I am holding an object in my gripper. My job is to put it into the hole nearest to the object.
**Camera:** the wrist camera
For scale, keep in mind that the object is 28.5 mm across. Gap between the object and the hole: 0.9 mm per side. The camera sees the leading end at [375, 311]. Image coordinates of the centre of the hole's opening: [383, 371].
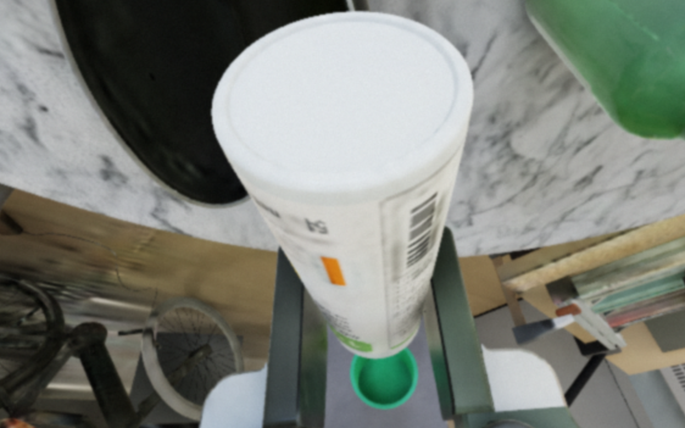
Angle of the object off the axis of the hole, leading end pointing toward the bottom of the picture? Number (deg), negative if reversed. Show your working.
Leading end at [375, 311]
50 mm back along its center line: [363, 232]
If it were straight, that would be at [362, 212]
The difference has a component of 19.5 px toward the bottom of the picture
At about 4.24 px/mm, that's 19.5 / 4.24 = 4.6 mm
Its rear end leans asin(4.6 / 50) = 5° that way, so its leading end points toward the top of the picture
Answer: -5
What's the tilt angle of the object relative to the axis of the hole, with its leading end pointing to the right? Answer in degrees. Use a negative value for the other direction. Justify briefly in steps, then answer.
Leading end at [375, 311]
50 mm back along its center line: [363, 232]
If it were straight, that would be at [362, 212]
The difference has a component of 0.7 px to the right
At about 5.26 px/mm, that's 0.7 / 5.26 = 0.1 mm
Its rear end leans asin(0.1 / 50) = 0° that way
Answer: 0
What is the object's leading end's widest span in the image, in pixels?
91
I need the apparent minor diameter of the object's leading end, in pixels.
89
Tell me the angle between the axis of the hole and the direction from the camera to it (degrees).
13
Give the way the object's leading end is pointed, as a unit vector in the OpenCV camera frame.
[0.07, 0.49, 0.87]
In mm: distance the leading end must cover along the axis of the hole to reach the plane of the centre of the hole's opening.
Can't tell exactly from nearly end-on: probably 71 to 91 mm. A side view would settle it.
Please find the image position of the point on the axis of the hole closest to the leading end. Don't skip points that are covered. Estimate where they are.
[376, 309]
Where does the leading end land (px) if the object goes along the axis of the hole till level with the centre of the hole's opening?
[383, 372]
